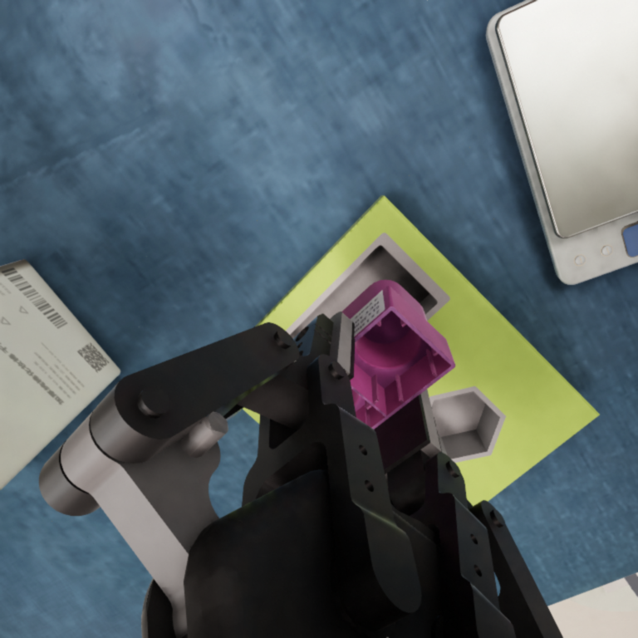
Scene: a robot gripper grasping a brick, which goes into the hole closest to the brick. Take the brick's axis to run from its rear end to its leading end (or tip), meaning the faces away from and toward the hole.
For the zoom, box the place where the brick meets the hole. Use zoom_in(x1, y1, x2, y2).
zoom_in(190, 210, 450, 470)
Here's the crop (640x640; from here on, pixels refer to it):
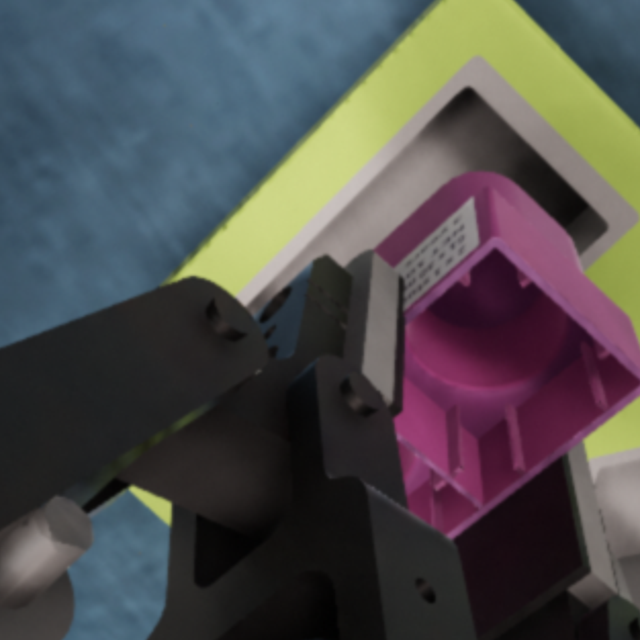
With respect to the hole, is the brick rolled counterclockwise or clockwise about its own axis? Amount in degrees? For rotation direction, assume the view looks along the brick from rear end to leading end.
0°
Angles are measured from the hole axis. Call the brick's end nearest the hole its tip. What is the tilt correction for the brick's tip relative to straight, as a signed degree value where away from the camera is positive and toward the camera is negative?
+11°
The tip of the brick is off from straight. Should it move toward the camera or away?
away
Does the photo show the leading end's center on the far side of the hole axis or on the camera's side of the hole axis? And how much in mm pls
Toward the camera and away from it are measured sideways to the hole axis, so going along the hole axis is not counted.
Far side, 0.4 mm
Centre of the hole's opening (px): x=407, y=283
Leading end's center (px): x=410, y=321
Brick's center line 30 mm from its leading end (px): x=410, y=418
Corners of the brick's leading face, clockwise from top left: x=234, y=376, x=480, y=149, x=598, y=261, x=348, y=470
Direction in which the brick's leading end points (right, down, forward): [0.07, -0.43, 0.90]
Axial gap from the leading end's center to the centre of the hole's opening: 22.5 mm
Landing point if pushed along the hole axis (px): x=410, y=286
